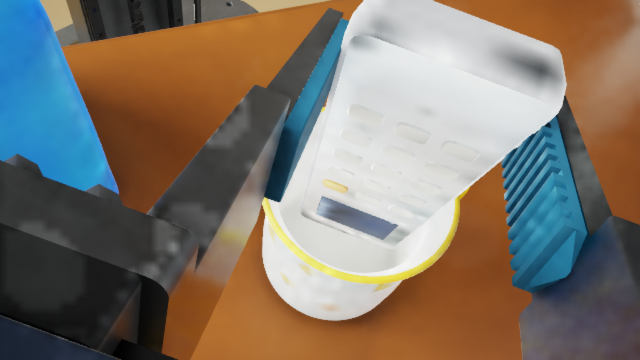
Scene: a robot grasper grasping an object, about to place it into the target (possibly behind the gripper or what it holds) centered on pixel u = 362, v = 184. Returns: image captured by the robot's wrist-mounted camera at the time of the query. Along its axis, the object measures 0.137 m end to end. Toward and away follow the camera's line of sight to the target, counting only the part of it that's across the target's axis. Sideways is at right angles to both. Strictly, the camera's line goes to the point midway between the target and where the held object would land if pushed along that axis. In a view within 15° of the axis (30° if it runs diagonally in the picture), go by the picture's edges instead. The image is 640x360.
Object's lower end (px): [348, 221]
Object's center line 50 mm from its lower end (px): [372, 186]
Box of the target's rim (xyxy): [266, 107, 455, 276]
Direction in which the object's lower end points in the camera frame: [-0.11, 0.33, 0.94]
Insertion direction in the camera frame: [-0.17, 0.51, 0.84]
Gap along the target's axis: 17.2 mm
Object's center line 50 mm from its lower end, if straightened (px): [378, 159]
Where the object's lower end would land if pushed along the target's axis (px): [340, 238]
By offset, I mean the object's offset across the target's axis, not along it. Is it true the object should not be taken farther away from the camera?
No
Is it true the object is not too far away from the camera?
Yes
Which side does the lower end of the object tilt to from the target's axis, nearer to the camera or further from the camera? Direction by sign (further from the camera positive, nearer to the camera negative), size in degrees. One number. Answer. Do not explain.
12
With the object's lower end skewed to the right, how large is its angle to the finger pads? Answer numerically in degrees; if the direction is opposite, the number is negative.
0
